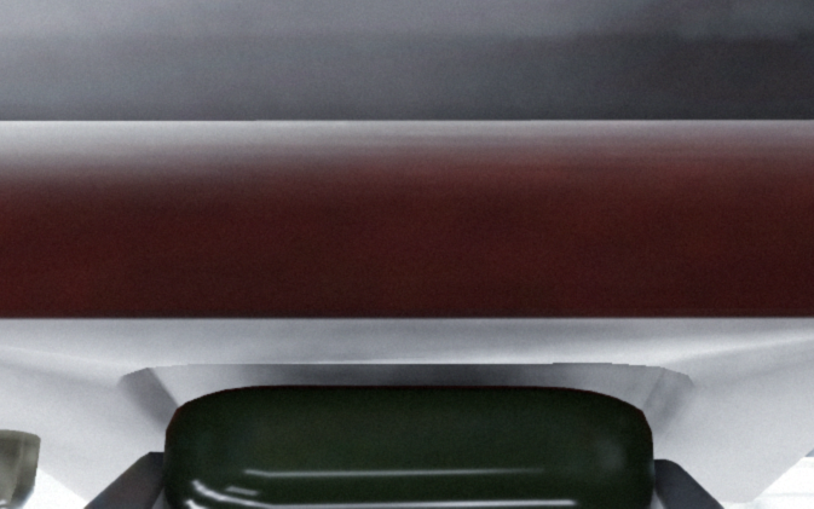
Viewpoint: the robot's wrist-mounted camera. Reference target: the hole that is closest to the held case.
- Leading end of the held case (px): (414, 439)
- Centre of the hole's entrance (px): (412, 436)
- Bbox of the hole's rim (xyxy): [92, 363, 712, 487]
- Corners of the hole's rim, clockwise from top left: (92, 364), (712, 363), (632, 486), (205, 487)
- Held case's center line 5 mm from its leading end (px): (413, 496)
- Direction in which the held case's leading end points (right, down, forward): [0.00, -0.91, 0.42]
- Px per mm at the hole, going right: 10.6
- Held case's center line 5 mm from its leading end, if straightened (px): (414, 496)
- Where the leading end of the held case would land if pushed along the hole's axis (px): (414, 421)
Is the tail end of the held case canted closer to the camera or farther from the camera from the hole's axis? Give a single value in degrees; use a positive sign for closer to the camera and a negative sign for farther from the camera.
-1
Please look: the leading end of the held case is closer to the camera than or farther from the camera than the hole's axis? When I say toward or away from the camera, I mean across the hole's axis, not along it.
Closer
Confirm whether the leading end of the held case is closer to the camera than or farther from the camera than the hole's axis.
Closer
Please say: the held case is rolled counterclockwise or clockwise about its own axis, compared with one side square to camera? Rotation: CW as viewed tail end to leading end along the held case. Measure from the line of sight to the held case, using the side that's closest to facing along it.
Counterclockwise
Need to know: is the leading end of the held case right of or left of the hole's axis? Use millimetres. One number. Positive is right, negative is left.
+0.2
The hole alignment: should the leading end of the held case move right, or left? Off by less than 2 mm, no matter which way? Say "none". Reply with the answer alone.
none
